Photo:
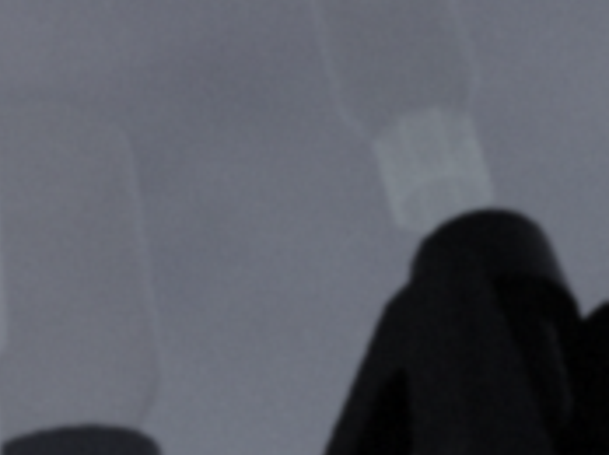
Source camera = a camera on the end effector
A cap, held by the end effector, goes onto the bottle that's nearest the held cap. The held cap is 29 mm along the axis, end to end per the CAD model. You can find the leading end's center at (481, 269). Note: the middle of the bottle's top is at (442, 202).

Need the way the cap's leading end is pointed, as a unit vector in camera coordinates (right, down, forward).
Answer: [-0.23, -0.57, 0.79]
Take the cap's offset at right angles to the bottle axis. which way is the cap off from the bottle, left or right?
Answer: right
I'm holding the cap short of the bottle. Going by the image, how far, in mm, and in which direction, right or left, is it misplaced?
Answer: 2.3 mm, right
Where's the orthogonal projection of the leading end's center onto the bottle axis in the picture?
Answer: (464, 275)
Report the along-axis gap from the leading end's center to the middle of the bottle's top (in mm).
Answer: 11.4
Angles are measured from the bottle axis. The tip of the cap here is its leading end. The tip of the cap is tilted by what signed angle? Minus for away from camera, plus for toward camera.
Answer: -21°
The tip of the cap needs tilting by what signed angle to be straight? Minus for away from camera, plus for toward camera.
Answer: +21°
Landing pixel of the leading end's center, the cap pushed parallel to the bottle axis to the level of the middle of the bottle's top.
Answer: (459, 196)
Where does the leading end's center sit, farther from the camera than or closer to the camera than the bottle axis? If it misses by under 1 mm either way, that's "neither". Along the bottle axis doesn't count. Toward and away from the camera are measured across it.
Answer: neither
